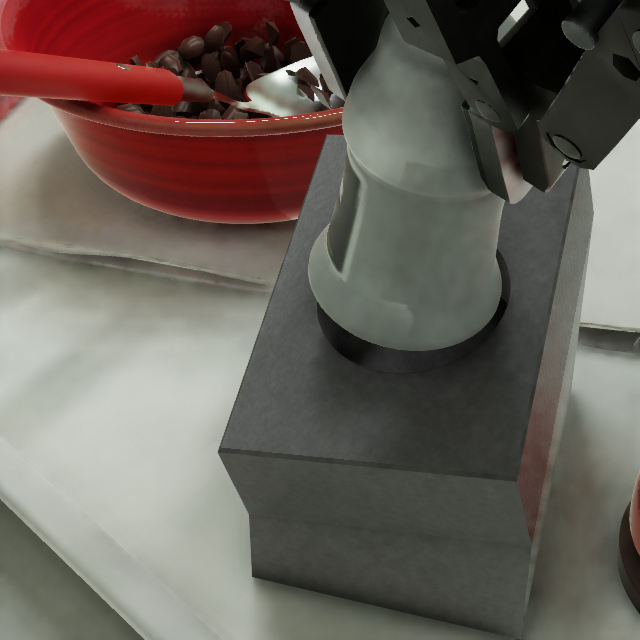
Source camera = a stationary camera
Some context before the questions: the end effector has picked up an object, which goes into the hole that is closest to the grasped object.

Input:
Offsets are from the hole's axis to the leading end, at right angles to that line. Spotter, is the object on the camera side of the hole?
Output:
Yes

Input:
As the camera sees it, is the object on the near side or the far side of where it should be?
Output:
the near side

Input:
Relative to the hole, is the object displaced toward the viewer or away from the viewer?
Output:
Toward the viewer

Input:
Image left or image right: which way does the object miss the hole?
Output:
Image left

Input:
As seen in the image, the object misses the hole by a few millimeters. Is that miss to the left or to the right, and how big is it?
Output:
To the left, 1 mm

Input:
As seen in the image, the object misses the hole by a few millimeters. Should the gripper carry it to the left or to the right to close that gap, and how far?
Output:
To the right, 1 mm

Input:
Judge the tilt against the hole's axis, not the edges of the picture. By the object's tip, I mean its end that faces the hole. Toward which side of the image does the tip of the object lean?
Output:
Left

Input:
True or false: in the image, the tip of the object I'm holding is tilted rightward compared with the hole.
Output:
False

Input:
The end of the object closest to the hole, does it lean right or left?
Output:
It leans left.
